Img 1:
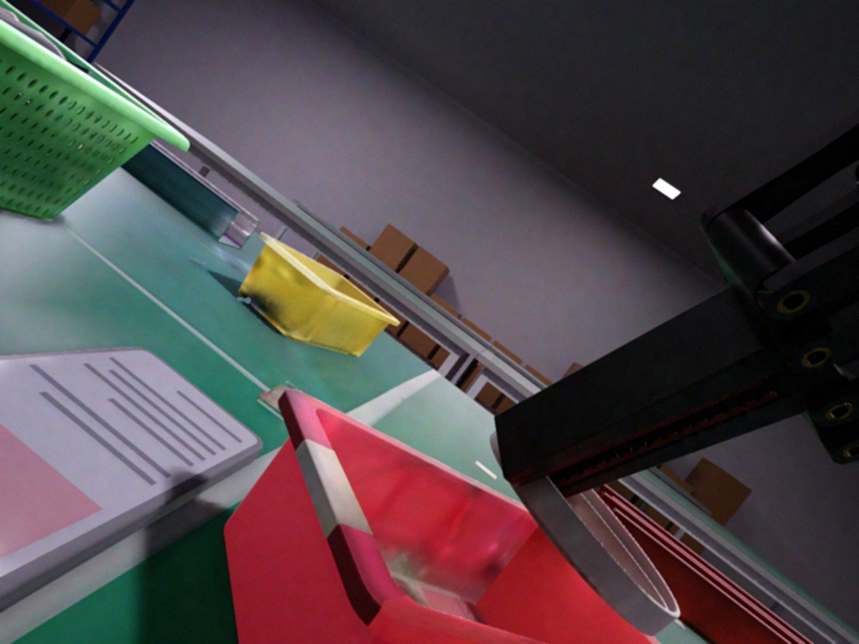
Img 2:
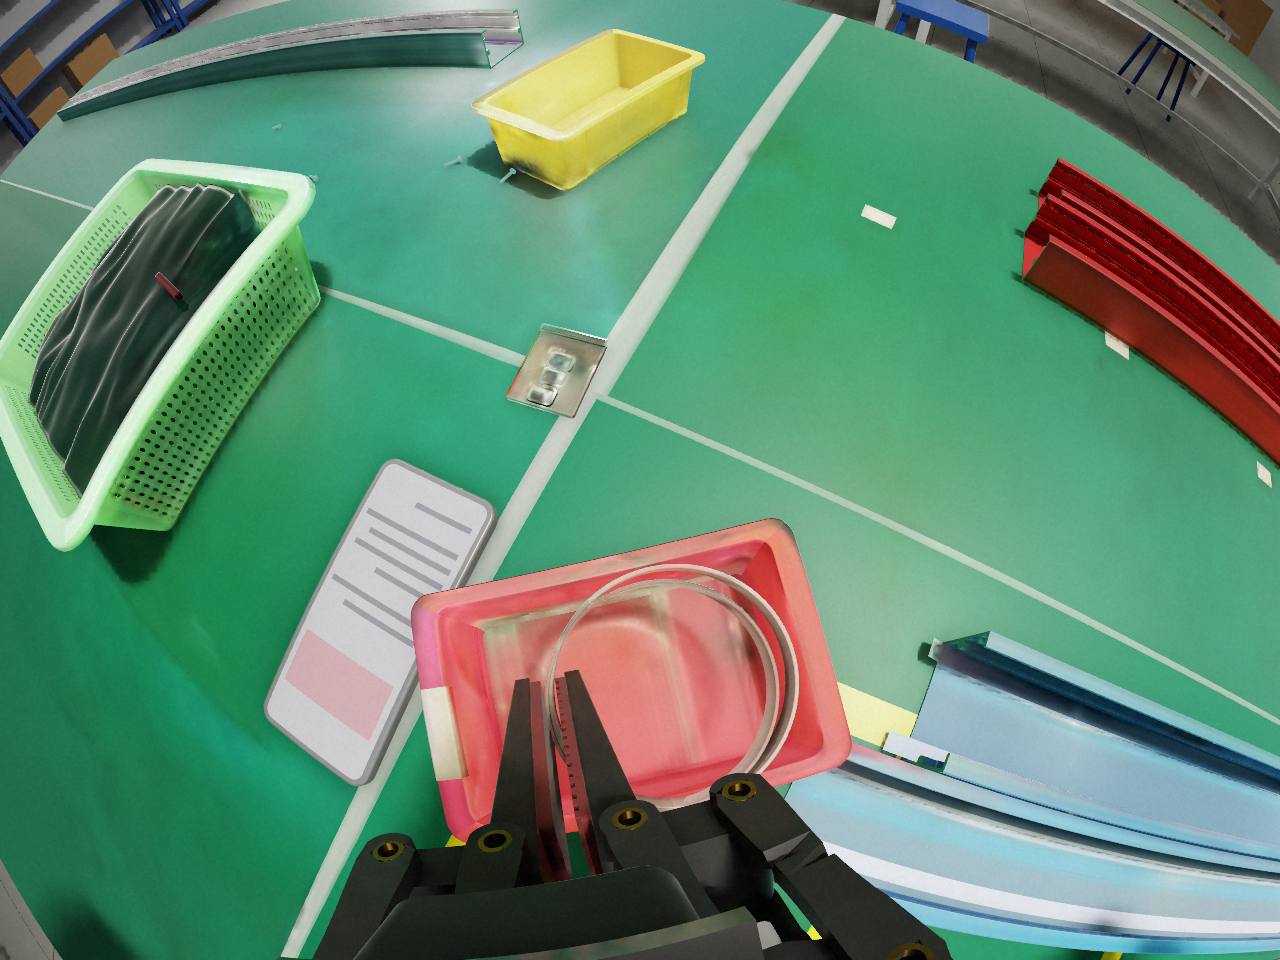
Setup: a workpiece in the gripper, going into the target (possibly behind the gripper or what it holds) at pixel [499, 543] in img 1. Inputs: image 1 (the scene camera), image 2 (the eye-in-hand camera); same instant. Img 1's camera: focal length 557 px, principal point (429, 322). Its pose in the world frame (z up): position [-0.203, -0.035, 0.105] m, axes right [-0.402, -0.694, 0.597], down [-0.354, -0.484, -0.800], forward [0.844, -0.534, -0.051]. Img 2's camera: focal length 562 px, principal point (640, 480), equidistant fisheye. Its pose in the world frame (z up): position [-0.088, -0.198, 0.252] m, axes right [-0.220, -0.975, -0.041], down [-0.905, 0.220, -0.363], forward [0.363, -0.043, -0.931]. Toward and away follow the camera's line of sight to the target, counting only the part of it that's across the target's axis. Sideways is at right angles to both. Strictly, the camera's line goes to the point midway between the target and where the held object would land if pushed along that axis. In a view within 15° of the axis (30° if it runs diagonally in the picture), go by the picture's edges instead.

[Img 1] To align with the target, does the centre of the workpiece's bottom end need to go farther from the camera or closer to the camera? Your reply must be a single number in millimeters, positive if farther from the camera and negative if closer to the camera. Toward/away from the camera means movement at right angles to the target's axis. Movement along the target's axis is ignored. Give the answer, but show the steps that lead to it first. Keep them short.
Leading end at (561, 528), target at (499, 543)
Gap along the axis ≈ 15.7 mm
Pushed straight in, it lands at (532, 564)
Its miss has a component of 7.0 px farther from the camera
Scale that way ≈ 0.82 px/mm
Offset = 7.0 / 0.82 = 8.5 mm
=> -8.5

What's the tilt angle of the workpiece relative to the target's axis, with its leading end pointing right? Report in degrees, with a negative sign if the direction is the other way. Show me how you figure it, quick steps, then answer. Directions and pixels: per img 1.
Leading end at (561, 528)
10 mm back along its center line: (584, 508)
If it were straight, that would be at (579, 504)
The difference has a component of 6.3 px right
At about 3.27 px/mm, that's 6.3 / 3.27 = 1.9 mm
Its tail end leans asin(1.9 / 10) = 11° that way, so its leading end points left
=> -11
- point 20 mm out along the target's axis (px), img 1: (536, 496)
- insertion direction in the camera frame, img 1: [-0.60, 0.80, 0.05]
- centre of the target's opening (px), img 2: (622, 687)
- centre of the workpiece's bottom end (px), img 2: (664, 691)
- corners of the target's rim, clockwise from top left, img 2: (432, 609), (768, 535), (827, 752), (472, 827)
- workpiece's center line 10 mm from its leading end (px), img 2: (669, 695)
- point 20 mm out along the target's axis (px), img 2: (617, 687)
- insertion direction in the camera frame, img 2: [0.04, 0.36, 0.93]
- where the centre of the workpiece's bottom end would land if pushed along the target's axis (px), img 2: (664, 691)
